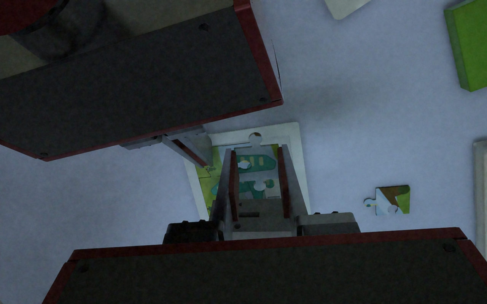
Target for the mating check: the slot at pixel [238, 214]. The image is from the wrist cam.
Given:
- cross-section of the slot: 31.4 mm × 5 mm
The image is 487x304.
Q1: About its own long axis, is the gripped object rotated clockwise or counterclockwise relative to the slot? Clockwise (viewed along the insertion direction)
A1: Counterclockwise

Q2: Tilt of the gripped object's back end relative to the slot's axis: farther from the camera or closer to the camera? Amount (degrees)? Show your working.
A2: If it were straight, the gripped object would be seen about 46° from end-on
It's seen about 45° from end-on
Its back end leans 46 - 45 = 1° closer to the camera, so its leading end points farther from the camera
Answer: Closer, 1°

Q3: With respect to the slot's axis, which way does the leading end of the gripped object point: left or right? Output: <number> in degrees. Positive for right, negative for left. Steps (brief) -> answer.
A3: Leading end at [260, 189]
30 mm back along its center line: [257, 157]
If it were straight, that would be at [256, 156]
The difference has a component of 1.0 px right
At about 1.54 px/mm, that's 1.0 / 1.54 = 0.6 mm
Its back end leans asin(0.6 / 30) = 1° that way, so its leading end points left
Answer: -1

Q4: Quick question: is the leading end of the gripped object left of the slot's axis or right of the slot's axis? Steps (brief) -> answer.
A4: Leading end at [260, 189], slot at [238, 214]
Gap along the axis ≈ 26.1 mm
Pushed straight in, it lands at [263, 214]
Its miss has a component of 24.2 px right
Scale that way ≈ 1.32 px/mm
Offset = 24.2 / 1.32 = 18.3 mm
Answer: Right

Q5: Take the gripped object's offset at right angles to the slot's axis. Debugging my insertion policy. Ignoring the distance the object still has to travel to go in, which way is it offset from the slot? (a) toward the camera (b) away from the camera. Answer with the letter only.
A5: a
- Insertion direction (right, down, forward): [0.12, 0.78, 0.61]
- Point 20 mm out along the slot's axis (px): [235, 196]
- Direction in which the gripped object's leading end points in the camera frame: [0.10, 0.78, 0.62]
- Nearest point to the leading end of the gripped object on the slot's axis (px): [234, 190]
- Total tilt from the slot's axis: 1°
